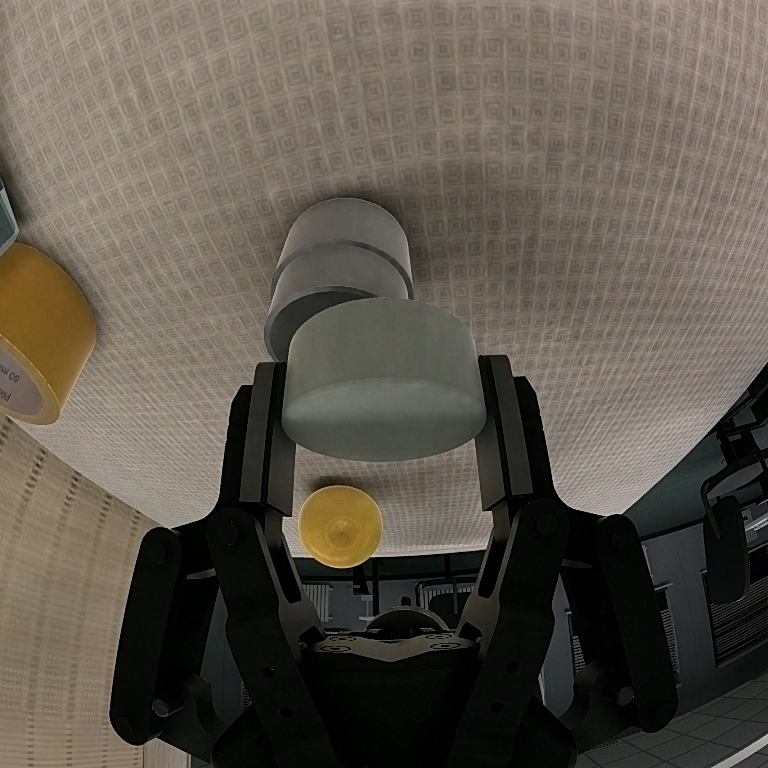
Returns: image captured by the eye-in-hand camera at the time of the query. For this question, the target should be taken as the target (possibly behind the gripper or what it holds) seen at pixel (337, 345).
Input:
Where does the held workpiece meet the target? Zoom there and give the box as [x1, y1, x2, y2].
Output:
[120, 130, 560, 570]
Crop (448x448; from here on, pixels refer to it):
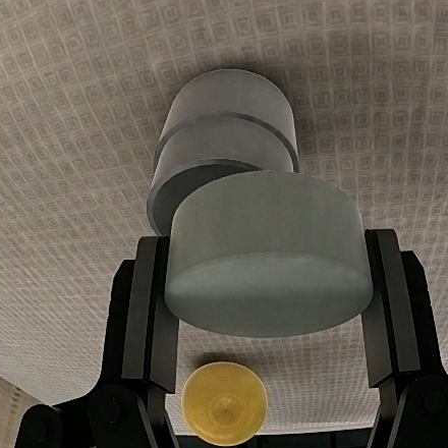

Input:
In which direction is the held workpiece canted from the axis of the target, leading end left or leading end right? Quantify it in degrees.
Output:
left, 1.3°

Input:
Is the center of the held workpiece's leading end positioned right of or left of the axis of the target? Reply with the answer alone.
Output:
right

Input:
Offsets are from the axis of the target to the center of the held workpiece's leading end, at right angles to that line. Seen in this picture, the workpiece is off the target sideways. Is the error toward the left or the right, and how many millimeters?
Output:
Toward the right, 13.3 mm

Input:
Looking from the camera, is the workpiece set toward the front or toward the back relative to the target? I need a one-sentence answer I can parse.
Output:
It is set toward the front.

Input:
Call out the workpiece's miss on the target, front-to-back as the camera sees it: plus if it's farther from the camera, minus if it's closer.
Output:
-4.3 mm
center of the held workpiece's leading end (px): [267, 232]

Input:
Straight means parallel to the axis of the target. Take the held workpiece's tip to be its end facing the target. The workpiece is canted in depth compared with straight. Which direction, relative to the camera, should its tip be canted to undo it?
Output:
Away from the camera

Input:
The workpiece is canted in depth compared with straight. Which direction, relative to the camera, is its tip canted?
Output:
Toward the camera
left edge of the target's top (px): [146, 216]
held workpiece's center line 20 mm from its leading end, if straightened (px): [268, 294]
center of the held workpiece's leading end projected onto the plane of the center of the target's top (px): [266, 210]
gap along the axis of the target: 8.6 mm
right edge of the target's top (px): [297, 222]
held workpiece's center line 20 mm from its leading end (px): [268, 300]
